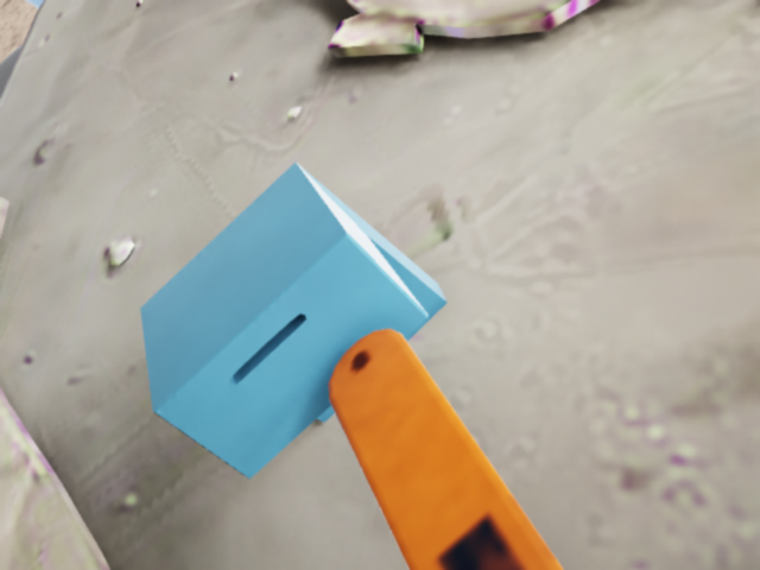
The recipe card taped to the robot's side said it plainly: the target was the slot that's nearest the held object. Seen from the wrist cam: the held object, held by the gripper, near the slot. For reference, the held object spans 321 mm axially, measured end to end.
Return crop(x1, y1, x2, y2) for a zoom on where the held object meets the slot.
crop(90, 150, 510, 570)
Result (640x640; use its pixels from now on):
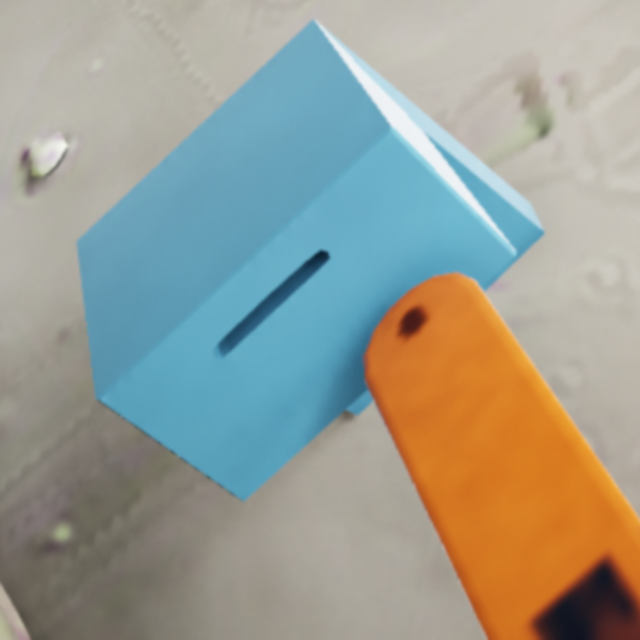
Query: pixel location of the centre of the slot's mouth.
(270, 304)
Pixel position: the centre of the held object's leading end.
(401, 299)
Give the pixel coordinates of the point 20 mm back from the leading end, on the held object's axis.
(465, 413)
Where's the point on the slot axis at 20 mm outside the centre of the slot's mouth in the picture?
(313, 418)
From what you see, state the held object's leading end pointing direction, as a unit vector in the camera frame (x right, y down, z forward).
[-0.31, -0.44, 0.85]
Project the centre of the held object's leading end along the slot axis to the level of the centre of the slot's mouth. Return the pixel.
(397, 292)
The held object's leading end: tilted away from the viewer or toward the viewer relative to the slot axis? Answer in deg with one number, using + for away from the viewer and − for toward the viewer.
-0.8
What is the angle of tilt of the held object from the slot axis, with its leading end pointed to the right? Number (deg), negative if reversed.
-0.1
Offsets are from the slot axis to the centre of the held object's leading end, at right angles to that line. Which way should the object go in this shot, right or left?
It should go left.
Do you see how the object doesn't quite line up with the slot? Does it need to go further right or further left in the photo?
It needs to go further left.
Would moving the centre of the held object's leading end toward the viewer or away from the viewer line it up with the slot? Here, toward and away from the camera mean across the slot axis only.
toward
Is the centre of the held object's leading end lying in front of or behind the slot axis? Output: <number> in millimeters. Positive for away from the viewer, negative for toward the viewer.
5.2
